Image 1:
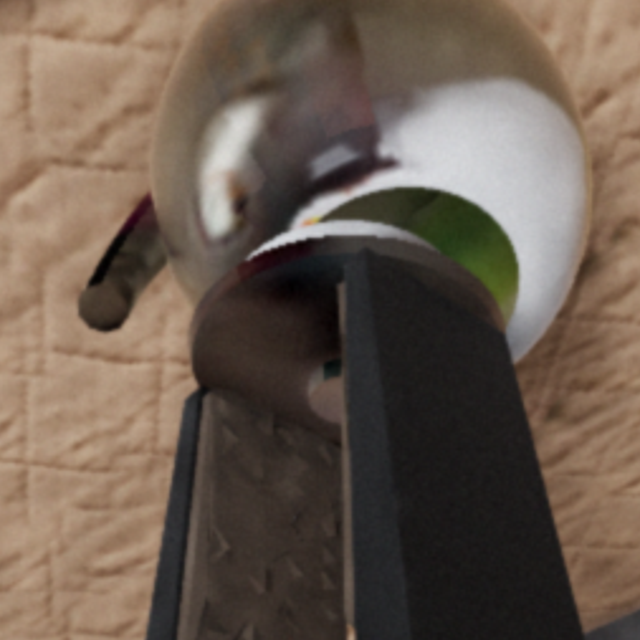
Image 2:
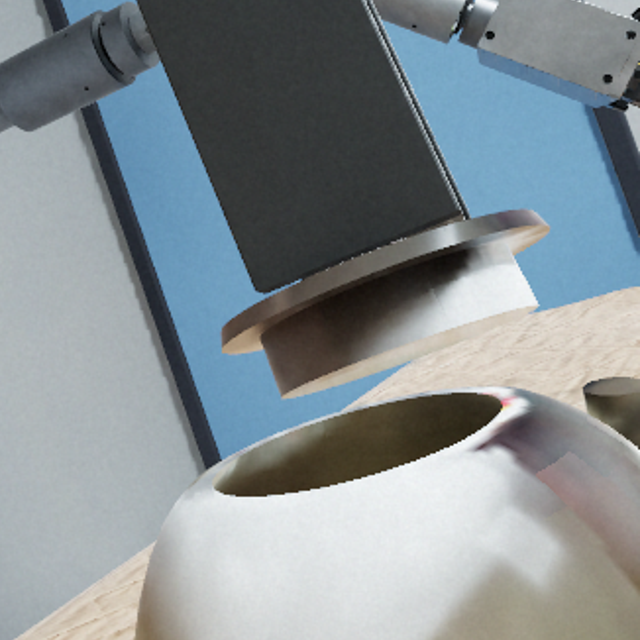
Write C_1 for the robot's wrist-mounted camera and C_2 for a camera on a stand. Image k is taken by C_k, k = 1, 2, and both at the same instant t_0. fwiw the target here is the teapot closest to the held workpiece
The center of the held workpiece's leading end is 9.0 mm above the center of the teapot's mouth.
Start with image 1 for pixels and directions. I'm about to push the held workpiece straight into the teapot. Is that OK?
Not yet. Swing the held workpiece's back end 7° right and 12° to the near side, pivoting on its leading end. Shift the held workpiece 8.8 mm right and 6.1 mm to the far side. Then guide it straight in.
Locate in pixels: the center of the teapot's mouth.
(400, 295)
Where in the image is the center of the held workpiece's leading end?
(346, 308)
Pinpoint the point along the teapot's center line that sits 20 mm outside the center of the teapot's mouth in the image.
(421, 370)
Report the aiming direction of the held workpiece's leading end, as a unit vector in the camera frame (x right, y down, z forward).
[-0.04, -0.71, 0.71]
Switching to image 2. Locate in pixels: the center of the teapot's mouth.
(351, 442)
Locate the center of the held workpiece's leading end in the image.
(406, 354)
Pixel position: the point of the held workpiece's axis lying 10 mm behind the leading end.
(376, 286)
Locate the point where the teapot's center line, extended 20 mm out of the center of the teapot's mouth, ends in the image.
(302, 302)
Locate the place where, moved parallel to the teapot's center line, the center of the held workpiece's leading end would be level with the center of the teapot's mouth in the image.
(428, 417)
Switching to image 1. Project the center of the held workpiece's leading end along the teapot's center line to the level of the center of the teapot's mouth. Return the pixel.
(340, 276)
